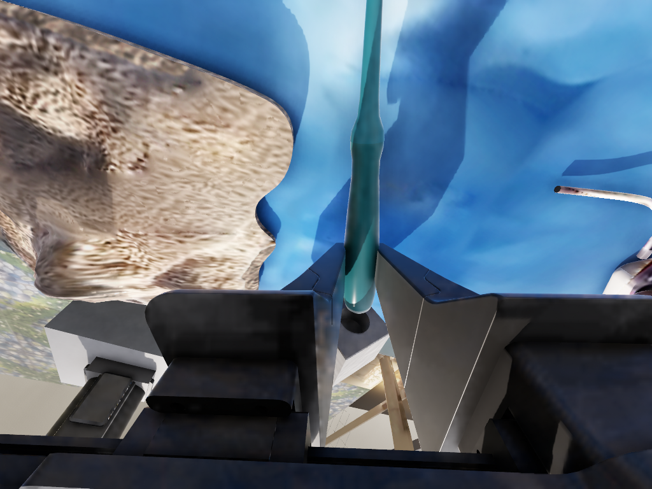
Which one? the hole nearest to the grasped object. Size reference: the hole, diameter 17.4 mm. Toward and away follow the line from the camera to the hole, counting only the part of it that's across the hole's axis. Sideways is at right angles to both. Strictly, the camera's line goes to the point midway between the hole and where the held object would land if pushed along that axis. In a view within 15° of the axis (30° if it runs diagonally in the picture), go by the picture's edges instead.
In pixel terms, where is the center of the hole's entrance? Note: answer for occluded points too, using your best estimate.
(354, 319)
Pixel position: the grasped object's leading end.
(358, 305)
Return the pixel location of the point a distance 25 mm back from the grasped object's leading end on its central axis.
(360, 269)
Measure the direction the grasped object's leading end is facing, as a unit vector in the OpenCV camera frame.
[0.04, 0.82, 0.57]
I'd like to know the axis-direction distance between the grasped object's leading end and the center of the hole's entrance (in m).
0.0125
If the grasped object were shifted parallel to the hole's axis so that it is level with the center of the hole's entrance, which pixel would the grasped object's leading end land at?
(351, 319)
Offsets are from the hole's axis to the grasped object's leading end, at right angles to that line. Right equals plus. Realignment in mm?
1.4 mm
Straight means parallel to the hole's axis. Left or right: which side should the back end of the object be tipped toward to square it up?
Right
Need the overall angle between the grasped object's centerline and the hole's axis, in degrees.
14.1
